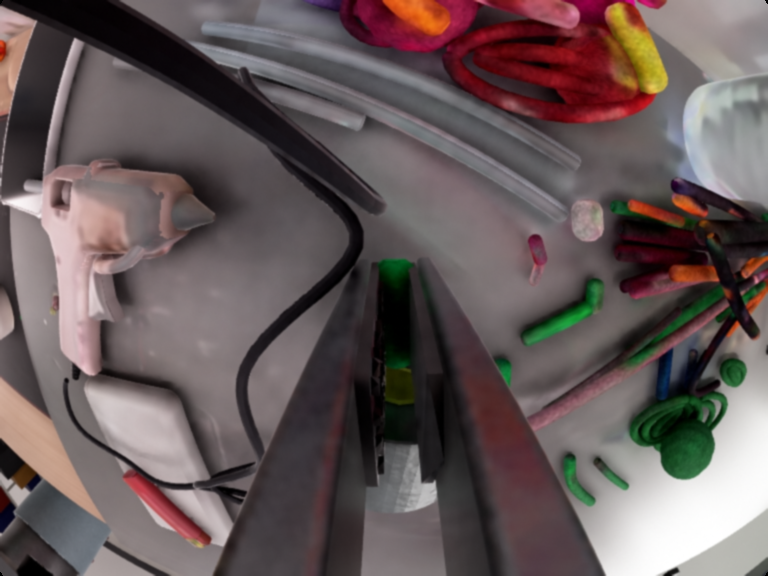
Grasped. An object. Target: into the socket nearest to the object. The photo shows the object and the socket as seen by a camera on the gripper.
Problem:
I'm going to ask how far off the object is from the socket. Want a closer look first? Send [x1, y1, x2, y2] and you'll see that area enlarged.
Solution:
[280, 220, 490, 430]
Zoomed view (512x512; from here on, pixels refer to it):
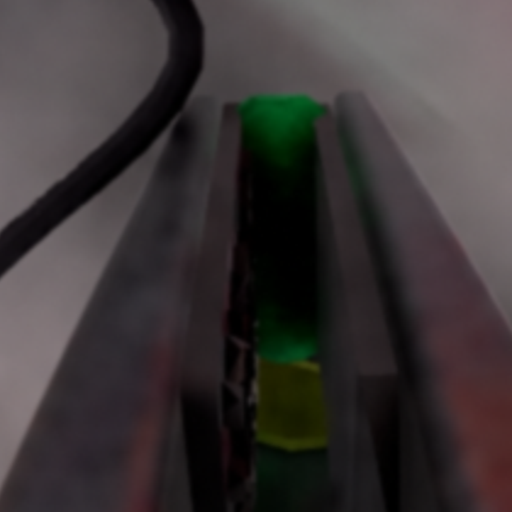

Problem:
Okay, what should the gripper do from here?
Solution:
Swing the object's back end 10° to the right and 6° toward the viewer, pivoting on its leading end. Move the object 2.6 mm away from the viewer. Then guide it straight in.

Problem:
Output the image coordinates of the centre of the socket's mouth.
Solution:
(286, 398)

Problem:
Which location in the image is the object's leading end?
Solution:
(284, 351)

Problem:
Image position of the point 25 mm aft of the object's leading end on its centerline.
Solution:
(279, 130)

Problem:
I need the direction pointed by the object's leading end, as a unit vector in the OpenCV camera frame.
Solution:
[0.03, 0.98, 0.17]

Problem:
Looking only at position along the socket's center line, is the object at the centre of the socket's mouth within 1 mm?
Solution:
No

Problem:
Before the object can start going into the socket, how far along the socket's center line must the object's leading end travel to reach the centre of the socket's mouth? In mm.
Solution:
7.8 mm

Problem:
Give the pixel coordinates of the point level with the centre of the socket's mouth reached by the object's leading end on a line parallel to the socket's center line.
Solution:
(275, 408)

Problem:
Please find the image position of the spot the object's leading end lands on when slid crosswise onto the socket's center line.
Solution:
(296, 342)
